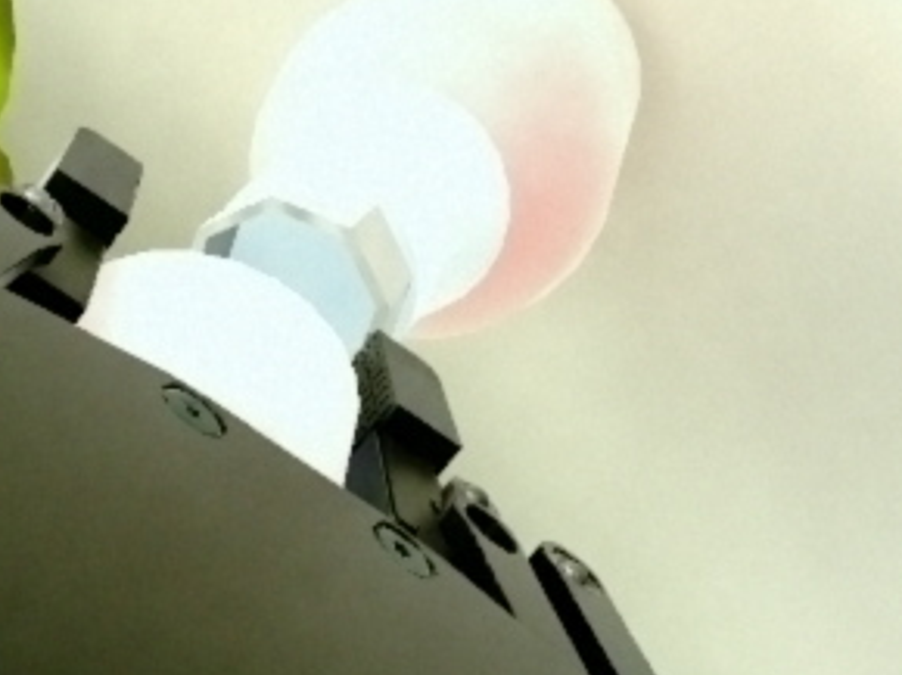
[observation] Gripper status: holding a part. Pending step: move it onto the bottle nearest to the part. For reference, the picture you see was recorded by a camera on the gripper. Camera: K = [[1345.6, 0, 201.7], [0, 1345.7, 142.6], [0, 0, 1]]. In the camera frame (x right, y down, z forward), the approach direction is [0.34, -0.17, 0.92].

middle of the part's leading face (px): (198, 383)
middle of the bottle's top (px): (279, 306)
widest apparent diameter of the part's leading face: 324 px
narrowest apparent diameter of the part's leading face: 237 px
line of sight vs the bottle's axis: 24°
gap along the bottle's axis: 25 mm
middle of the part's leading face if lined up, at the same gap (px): (199, 384)
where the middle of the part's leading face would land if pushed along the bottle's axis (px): (278, 305)
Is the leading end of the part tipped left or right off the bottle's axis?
left
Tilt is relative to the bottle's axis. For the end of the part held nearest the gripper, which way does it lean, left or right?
right
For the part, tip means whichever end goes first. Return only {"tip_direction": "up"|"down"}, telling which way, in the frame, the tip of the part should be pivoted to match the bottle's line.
{"tip_direction": "down"}
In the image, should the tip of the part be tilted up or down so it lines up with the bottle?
down
